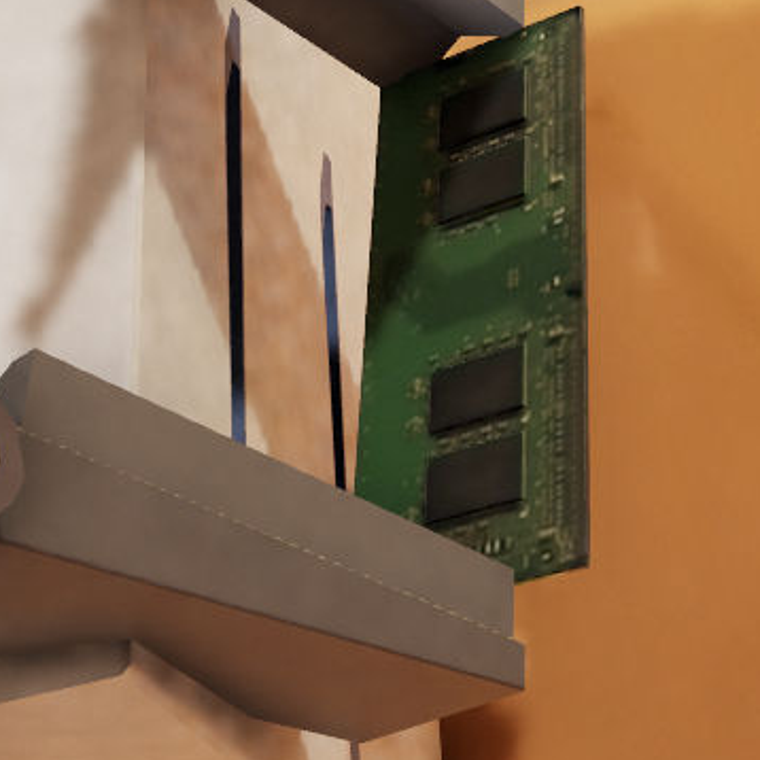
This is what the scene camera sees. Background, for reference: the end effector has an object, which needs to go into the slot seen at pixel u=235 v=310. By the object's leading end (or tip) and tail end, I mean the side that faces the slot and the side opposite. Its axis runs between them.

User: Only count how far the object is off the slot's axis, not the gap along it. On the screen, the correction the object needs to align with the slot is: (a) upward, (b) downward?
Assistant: (a) upward

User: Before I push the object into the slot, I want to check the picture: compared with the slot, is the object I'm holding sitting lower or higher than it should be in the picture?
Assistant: lower

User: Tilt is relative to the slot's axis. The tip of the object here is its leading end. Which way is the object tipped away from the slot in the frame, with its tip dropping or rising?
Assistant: dropping

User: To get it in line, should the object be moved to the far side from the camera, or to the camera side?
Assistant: To the camera side, 10.5 mm.

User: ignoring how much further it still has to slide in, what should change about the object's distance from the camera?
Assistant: make it closer

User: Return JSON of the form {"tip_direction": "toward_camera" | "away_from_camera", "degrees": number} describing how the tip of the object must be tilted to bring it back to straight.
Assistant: {"tip_direction": "toward_camera", "degrees": 16}

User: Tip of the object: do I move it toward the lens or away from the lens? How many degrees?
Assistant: Toward the lens, 16°
